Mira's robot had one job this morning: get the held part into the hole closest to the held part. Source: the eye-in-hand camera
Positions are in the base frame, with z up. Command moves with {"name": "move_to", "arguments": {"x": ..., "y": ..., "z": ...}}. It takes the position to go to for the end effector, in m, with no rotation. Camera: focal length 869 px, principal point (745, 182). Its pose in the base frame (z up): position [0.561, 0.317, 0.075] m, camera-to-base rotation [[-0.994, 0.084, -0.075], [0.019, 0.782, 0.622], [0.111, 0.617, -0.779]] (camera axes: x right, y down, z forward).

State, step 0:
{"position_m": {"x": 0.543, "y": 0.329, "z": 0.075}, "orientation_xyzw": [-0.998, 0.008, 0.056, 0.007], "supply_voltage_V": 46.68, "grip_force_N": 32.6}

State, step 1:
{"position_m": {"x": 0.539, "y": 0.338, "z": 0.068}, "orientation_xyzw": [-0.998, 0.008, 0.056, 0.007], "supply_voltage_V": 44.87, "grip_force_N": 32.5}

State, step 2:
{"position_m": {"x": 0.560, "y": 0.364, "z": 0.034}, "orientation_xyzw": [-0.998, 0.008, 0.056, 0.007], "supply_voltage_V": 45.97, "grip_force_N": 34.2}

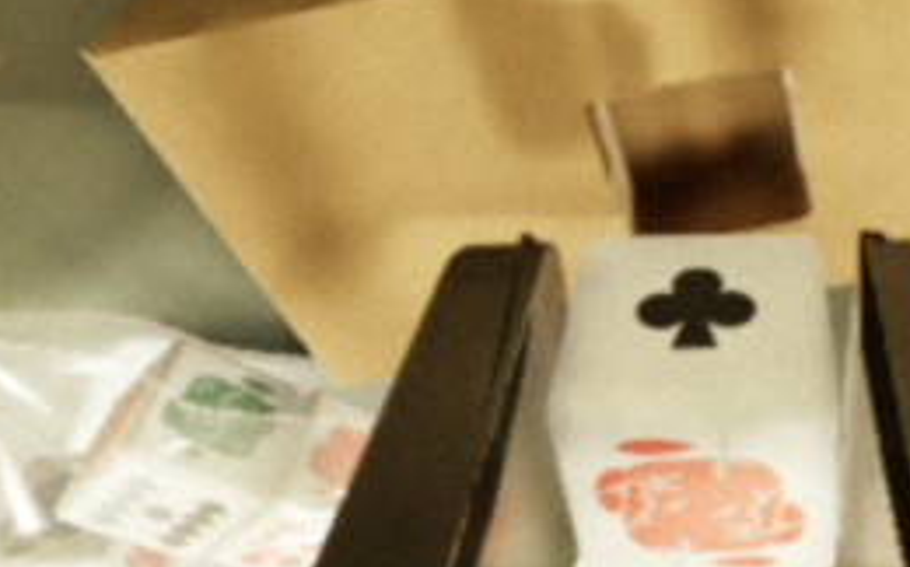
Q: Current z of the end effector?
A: 0.034 m
